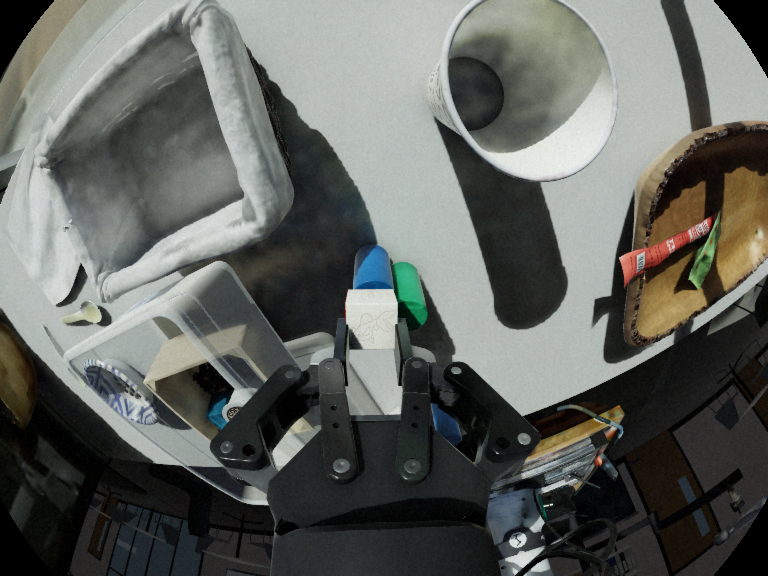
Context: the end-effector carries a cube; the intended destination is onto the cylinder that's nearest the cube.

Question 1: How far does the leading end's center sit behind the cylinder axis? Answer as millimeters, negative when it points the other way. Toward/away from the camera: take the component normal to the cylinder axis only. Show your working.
Leading end at (371, 310), cylinder at (373, 298)
Gap along the axis ≈ 7.5 mm
Pushed straight on, it lands at (370, 303)
Its miss has a component of 5.2 px away from the viewer
Scale that way ≈ 1.18 px/mm
Offset = 5.2 / 1.18 = 4.4 mm
=> 4.4
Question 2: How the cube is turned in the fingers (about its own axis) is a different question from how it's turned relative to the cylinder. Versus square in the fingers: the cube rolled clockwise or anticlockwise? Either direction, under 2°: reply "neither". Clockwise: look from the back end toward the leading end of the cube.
neither
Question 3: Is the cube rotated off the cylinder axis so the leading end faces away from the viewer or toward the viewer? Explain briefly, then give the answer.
If it were straight, the cube would be seen about 36° from end-on
It's seen about 20° from end-on
Its back end leans 36 - 20 = 16° toward the viewer, so its leading end points away from the viewer
=> Away
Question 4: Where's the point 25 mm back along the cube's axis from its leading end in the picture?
(371, 324)
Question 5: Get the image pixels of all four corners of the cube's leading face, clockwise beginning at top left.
(347, 289), (393, 288), (393, 329), (349, 330)
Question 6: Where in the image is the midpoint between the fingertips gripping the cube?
(371, 330)
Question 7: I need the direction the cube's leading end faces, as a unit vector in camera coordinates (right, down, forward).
[-0.05, -0.27, 0.96]
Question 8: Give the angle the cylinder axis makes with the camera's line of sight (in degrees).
34°
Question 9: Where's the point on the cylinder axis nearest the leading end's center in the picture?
(374, 304)
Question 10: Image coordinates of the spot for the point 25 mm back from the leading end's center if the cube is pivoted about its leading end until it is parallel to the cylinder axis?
(371, 334)
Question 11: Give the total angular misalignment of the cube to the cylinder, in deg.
17°
